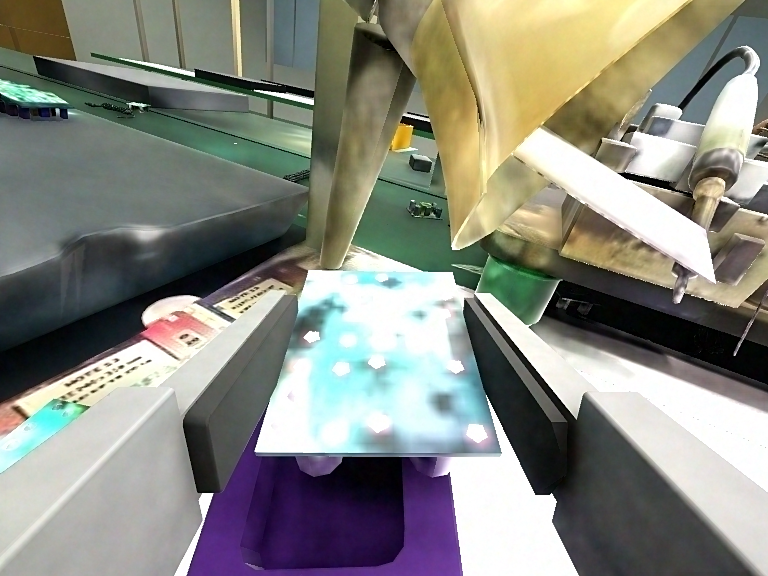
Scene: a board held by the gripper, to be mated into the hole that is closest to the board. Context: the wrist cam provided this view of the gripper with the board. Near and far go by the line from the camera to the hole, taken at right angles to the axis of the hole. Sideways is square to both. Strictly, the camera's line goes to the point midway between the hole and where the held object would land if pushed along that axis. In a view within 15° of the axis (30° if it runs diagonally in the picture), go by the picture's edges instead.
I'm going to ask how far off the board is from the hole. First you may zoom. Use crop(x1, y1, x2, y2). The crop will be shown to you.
crop(150, 126, 600, 576)
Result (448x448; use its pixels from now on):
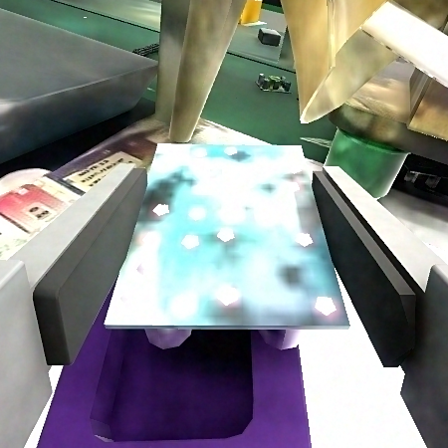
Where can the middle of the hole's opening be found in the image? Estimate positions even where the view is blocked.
x=180, y=316
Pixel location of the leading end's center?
x=227, y=254
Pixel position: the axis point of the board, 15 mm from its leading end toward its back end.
x=227, y=216
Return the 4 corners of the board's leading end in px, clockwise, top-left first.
x=175, y=190, x=283, y=192, x=307, y=353, x=141, y=350
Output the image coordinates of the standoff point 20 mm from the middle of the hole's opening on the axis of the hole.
x=158, y=281
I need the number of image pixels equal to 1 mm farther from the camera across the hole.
3.7
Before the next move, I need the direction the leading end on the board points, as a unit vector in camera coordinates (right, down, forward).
[-0.02, 0.78, 0.63]
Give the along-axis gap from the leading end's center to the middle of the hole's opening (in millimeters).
8.2 mm
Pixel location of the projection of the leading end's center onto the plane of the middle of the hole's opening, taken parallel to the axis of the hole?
x=231, y=269
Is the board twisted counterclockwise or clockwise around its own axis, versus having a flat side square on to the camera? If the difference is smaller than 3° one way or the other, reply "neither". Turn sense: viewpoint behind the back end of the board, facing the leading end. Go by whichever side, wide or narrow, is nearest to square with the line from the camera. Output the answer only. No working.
neither
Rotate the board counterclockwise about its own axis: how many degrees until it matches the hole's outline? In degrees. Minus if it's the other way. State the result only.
0
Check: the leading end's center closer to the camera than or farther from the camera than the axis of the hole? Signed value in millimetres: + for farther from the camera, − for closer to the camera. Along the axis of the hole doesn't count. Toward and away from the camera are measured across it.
5.0
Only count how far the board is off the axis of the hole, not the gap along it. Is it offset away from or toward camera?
Away
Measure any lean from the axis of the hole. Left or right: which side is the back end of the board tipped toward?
Right
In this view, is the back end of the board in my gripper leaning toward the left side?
No
